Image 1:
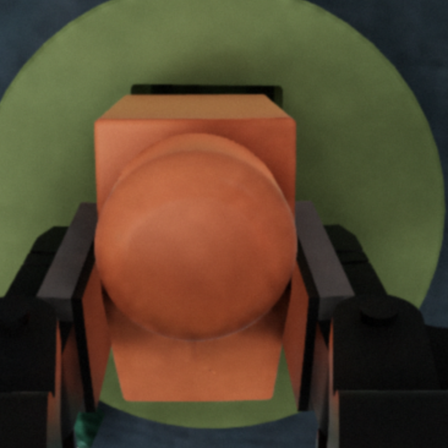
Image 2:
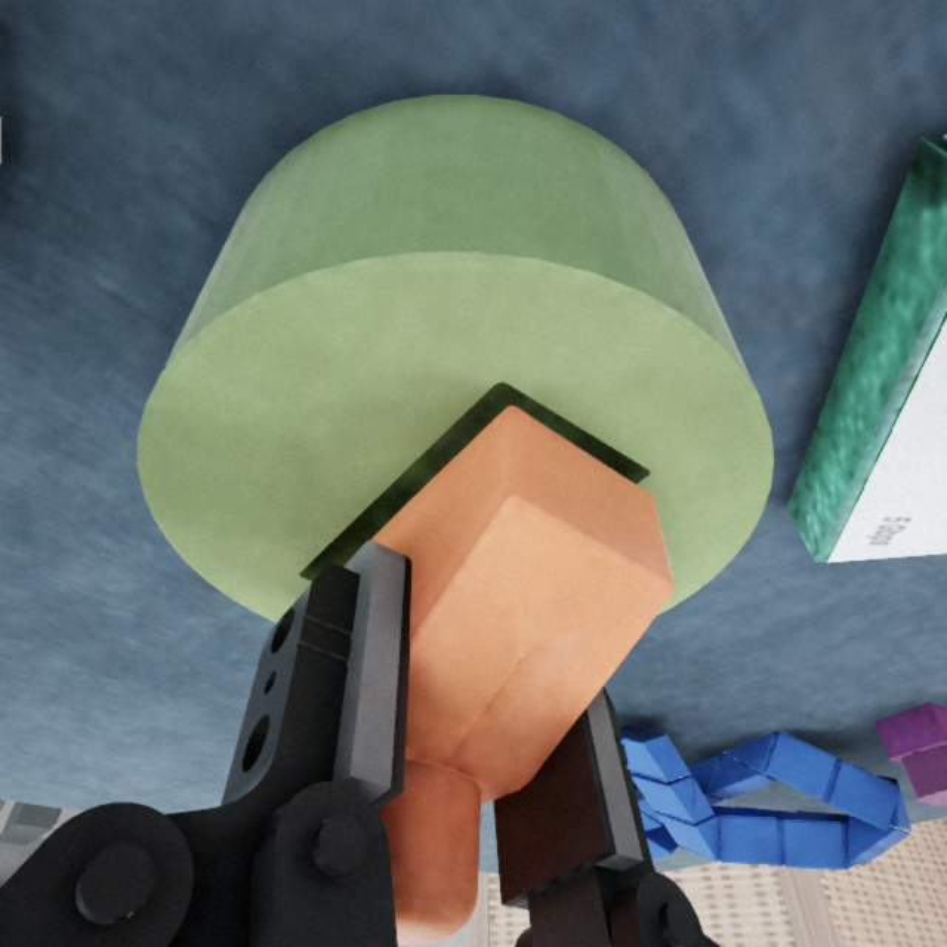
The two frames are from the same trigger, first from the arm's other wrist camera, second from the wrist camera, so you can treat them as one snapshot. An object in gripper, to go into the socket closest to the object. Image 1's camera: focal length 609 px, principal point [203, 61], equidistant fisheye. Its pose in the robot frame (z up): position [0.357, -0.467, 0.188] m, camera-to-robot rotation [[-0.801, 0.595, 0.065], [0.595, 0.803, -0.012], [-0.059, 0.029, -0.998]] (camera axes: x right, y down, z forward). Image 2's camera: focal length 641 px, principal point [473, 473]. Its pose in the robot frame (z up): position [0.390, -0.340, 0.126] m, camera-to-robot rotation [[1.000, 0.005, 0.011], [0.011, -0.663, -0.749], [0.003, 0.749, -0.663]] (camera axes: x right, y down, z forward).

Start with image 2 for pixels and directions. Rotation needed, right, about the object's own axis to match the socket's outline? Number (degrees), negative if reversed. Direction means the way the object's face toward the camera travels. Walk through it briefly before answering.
Across its leading end, its midline runs from [394, 514] to [531, 579]
Matched to the socket, that would run from [394, 513] to [530, 580]
So it's rolled about 1° left
So: 1
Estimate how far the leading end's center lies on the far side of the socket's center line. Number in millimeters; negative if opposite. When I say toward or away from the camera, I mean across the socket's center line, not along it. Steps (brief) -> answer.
Image 2: leading end at [466, 548], socket at [457, 529]
Image 1: leading end at [197, 237], socket at [205, 229]
Let g be the gap along the axis, d the offset away from image 2's camera, and s the offset to the right in image 2
s ≈ 1.6 mm
In image 2 it looks 3.5 mm out along the axis: 0.8 g + 0.6 d - 0.01 s = 3.5
In image 1 it looks 2.0 mm out along the axis: 0.31 g - 0.66 d + 0.69 s = 2.0
Solving: g = 4.0 mm, d = 0.5 mm
So: 0.5
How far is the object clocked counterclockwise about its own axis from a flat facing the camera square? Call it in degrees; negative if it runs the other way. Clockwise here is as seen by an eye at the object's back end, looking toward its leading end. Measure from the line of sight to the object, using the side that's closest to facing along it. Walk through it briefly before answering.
Across its leading end, its midline runs from [394, 514] to [531, 579]
Square to the camera, that would run from [381, 544] to [551, 552]
So it's rolled about 35° clockwise
So: -35
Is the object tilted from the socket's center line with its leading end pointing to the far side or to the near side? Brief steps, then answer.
Leading end at [466, 548]
50 mm back along its center line: [451, 857]
If it were straight, that would be at [464, 861]
The difference has a component of 3.9 px to the near side
At about 1.62 px/mm, that's 3.9 / 1.62 = 2.4 mm
Its back end leans asin(2.4 / 50) = 3° that way, so its leading end points to the far side
So: far side
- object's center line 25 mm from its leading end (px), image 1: [195, 281]
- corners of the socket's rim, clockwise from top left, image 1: [130, 84], [282, 85], [275, 356], [136, 352]
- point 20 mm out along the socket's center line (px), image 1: [199, 259]
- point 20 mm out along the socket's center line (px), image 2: [456, 626]
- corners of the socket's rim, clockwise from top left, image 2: [296, 576], [498, 378], [653, 472], [431, 624]
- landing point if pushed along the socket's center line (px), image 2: [466, 530]
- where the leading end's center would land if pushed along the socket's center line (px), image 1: [198, 231]
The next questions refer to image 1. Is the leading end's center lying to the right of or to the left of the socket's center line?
left
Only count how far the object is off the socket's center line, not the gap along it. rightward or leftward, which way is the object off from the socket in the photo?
leftward
